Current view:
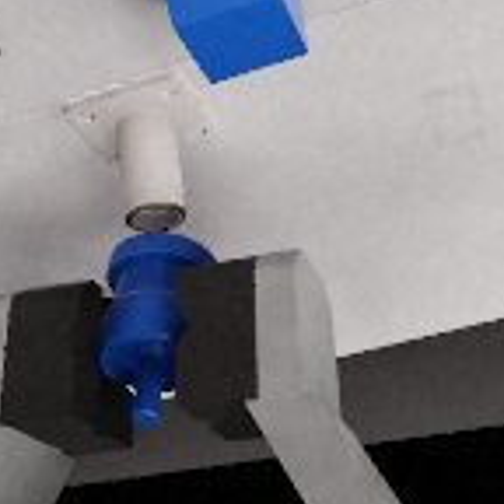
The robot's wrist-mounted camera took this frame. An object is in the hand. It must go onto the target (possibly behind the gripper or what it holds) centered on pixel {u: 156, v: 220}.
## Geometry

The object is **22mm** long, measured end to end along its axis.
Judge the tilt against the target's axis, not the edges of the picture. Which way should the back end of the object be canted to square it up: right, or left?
It should be canted right.
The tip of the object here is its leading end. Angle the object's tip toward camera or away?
toward
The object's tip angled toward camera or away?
away
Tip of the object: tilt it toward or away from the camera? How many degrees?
Toward, 14°
